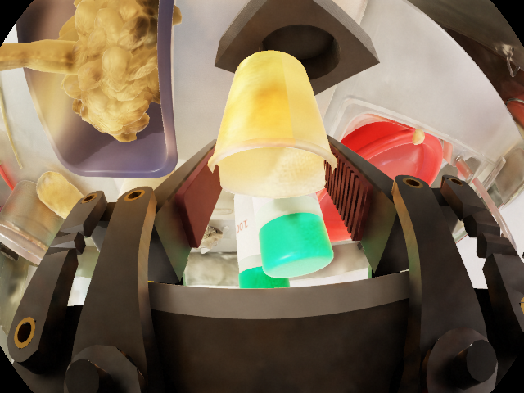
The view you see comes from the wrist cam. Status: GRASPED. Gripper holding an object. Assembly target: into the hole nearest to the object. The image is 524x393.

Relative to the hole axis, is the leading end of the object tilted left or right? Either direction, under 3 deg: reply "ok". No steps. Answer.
ok
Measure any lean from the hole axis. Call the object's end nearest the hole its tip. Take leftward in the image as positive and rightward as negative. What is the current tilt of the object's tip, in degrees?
2°
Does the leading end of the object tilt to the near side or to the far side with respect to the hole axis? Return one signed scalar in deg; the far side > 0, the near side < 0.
10
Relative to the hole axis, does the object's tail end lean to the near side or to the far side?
Near side
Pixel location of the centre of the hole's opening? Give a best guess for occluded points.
[299, 56]
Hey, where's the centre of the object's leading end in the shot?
[270, 78]
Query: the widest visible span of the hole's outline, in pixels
83
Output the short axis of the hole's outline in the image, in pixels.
56
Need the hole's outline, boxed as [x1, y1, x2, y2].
[258, 24, 341, 80]
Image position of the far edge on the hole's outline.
[298, 80]
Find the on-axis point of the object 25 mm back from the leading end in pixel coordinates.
[271, 105]
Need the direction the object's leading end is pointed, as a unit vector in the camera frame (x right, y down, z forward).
[0.01, -0.95, 0.31]
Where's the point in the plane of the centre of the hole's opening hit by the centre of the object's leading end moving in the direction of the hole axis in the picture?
[270, 60]
